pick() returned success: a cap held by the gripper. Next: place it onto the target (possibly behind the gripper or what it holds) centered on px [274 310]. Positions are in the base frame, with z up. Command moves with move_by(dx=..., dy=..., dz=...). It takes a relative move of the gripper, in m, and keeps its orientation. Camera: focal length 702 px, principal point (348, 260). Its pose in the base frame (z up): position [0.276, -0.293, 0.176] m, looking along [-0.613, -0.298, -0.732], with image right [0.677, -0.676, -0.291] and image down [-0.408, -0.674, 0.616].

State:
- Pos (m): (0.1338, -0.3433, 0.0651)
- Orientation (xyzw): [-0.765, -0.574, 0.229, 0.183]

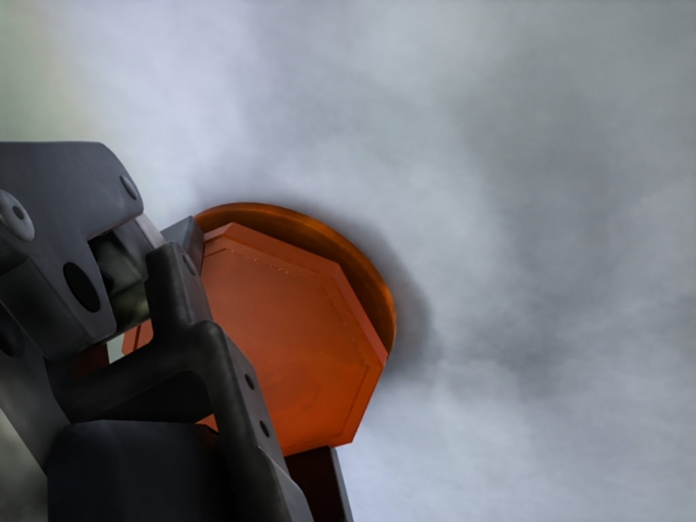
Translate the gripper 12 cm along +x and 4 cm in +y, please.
move_by(dx=0.1200, dy=0.0400, dz=0.0000)
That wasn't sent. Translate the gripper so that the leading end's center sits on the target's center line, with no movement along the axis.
move_by(dx=-0.0003, dy=-0.0001, dz=0.0000)
